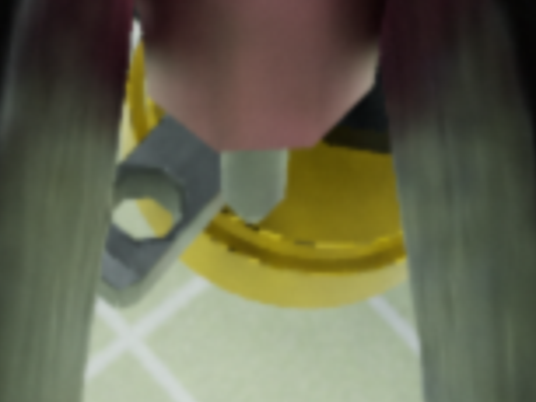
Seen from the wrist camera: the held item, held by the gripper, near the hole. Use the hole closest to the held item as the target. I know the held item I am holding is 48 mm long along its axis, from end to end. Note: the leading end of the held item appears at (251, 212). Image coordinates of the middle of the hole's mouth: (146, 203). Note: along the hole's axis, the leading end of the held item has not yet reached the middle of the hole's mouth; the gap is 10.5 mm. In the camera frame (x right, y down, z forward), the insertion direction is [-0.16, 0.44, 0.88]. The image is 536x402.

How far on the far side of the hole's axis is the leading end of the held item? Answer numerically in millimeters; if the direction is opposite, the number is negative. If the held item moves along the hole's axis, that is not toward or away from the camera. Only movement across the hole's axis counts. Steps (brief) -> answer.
Bottom at (251, 212), hole at (146, 203)
Gap along the axis ≈ 10.5 mm
Pushed straight in, it lands at (234, 257)
Its miss has a component of 27.7 px to the near side
Scale that way ≈ 10.09 px/mm
Offset = 27.7 / 10.09 = 2.7 mm
Final answer: -2.7
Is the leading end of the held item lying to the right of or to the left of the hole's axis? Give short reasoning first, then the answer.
Bottom at (251, 212), hole at (146, 203)
Gap along the axis ≈ 10.5 mm
Pushed straight in, it lands at (234, 257)
Its miss has a component of 100.1 px right
Scale that way ≈ 10.96 px/mm
Offset = 100.1 / 10.96 = 9.1 mm
Final answer: Right
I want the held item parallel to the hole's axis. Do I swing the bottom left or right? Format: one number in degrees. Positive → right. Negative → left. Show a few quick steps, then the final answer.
Bottom at (251, 212)
30 mm back along its center line: (258, 21)
If it were straight, that would be at (320, 33)
The difference has a component of 62.7 px left
At about 15.35 px/mm, that's 62.7 / 15.35 = 4.1 mm
Its tail end leans asin(4.1 / 30) = 8° that way, so its bottom points right
Final answer: -8
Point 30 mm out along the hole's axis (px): (180, 39)
